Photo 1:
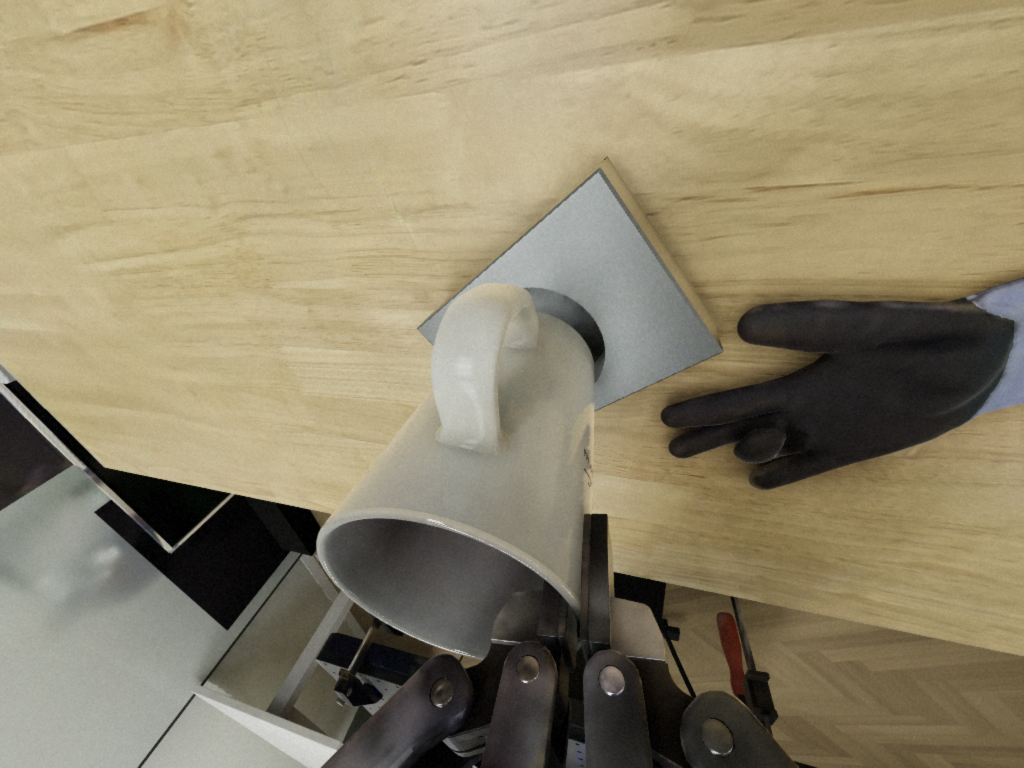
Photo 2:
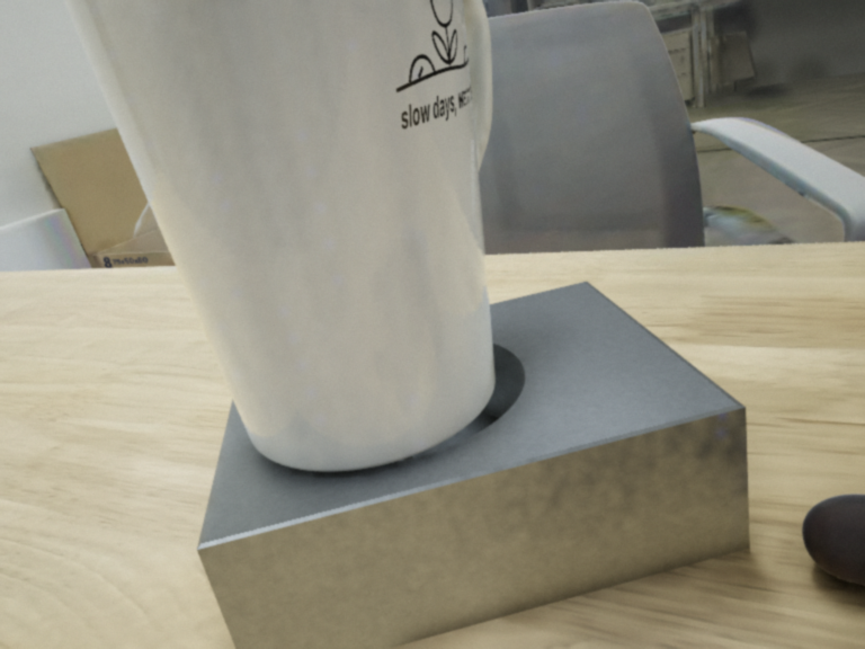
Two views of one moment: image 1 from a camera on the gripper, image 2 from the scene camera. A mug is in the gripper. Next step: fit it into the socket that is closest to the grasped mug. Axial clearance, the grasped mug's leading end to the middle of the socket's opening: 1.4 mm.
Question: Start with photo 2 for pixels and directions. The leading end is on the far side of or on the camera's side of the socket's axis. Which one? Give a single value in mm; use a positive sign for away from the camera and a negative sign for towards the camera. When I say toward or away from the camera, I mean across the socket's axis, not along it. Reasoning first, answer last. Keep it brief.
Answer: Photo 2: leading end at (373, 401), socket at (397, 391)
Photo 1: leading end at (531, 365), socket at (536, 352)
Let g be the gap along the axis, d the offset away from photo 2's camera, and s the offset to the right in photo 2
s ≈ -7.1 mm
In photo 2 it looks -1.0 mm out along the axis: 0.9 g + 0.44 d + 0.01 s = -1.0
In photo 1 it looks 0.8 mm across the axis (right is positive): -0.87 d + 0.49 s = 0.8
Solving: g = 1.4 mm, d = -4.9 mm
Answer: -4.9
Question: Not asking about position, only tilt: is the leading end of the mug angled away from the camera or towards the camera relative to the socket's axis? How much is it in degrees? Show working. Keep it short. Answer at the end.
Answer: If it were straight, the mug would be seen about 63° from end-on
It's seen about 62° from end-on
Its tail end leans 63 - 62 = 1° towards the camera, so its leading end points away from the camera
Answer: 1 deg away
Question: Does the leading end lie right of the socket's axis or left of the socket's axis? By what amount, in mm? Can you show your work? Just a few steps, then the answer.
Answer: Leading end at (373, 401), socket at (397, 391)
Gap along the axis ≈ 1.4 mm
Pushed straight in, it lands at (374, 405)
Its miss has a component of 25.3 px left
Scale that way ≈ 3.57 px/mm
Offset = 25.3 / 3.57 = 7.1 mm
Answer: 7.1 mm left
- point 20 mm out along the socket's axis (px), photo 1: (527, 372)
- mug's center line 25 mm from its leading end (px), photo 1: (521, 393)
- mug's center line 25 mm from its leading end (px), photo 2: (353, 319)
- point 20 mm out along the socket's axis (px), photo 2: (382, 327)
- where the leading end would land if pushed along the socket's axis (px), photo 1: (532, 364)
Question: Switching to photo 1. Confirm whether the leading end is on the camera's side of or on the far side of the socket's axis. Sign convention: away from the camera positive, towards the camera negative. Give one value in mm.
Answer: 8.6
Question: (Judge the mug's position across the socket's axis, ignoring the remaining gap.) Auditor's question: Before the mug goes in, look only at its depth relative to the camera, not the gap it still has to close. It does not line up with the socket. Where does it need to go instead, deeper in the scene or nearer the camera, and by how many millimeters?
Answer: Nearer the camera, 8.6 mm
